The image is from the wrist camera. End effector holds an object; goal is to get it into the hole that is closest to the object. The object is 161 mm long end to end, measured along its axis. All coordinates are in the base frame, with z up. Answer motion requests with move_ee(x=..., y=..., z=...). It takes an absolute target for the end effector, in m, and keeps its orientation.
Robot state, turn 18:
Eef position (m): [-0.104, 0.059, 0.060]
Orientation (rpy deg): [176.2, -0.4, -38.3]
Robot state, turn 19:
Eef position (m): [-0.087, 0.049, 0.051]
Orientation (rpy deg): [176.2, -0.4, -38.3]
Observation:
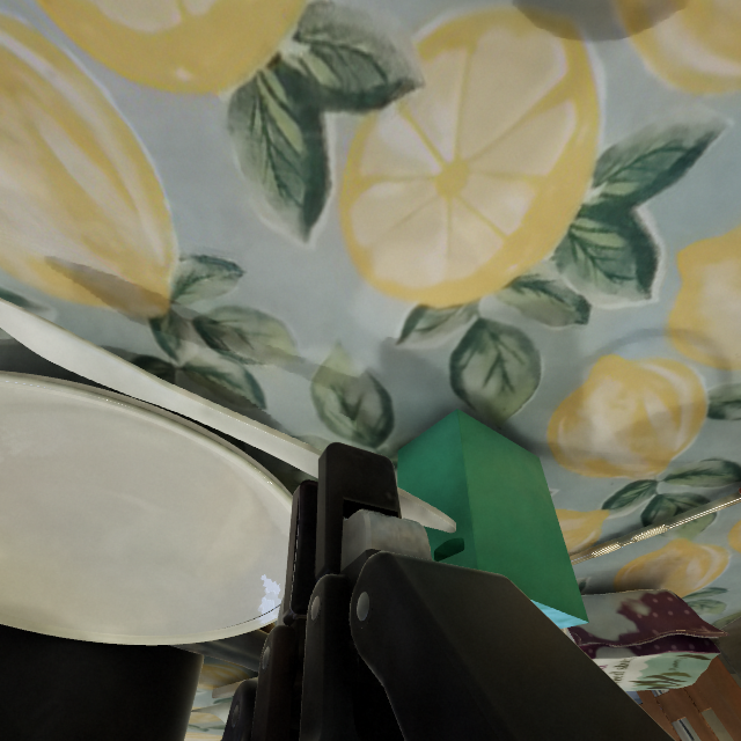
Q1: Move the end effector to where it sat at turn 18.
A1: move_ee(x=-0.104, y=0.059, z=0.060)
